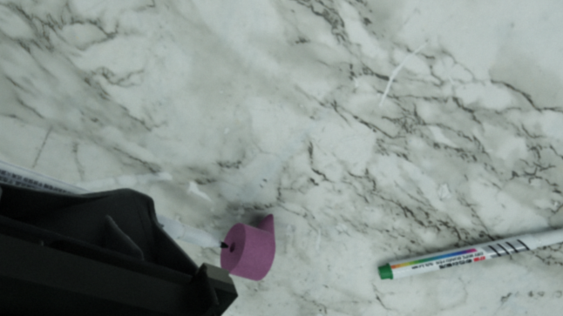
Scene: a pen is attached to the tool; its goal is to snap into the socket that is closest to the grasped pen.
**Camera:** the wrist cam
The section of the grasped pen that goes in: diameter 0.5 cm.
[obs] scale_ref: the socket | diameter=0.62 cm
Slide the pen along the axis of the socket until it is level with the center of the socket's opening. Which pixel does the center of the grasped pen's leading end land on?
(232, 248)
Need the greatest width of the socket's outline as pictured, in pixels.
11
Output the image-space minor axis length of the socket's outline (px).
5
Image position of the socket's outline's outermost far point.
(230, 246)
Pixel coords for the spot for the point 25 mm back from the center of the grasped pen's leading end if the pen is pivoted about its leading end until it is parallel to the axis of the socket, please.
(188, 234)
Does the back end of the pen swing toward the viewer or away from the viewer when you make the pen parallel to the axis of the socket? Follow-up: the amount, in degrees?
14° away
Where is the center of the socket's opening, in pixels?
(232, 247)
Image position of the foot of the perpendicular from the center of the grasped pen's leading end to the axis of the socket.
(228, 246)
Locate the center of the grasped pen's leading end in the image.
(228, 246)
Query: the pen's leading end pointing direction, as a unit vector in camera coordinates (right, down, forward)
[0.70, 0.34, 0.63]
